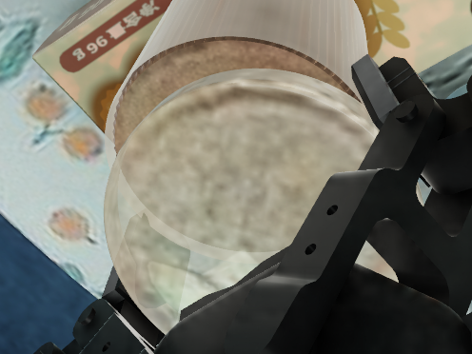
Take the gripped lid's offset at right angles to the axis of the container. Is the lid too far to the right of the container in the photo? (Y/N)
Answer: Y
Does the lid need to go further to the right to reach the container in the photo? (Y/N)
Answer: N
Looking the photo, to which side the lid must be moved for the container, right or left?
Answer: Left
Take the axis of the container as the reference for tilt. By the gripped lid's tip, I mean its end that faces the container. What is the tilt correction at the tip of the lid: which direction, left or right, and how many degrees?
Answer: Left, 4°
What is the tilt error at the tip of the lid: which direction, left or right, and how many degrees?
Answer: Right, 4°
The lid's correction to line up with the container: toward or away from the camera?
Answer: Toward
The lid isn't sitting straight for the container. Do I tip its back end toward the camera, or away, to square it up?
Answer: Away
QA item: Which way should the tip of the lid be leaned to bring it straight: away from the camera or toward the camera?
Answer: The tip should be leaned 13° toward the camera.
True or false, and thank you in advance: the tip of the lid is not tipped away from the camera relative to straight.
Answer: False
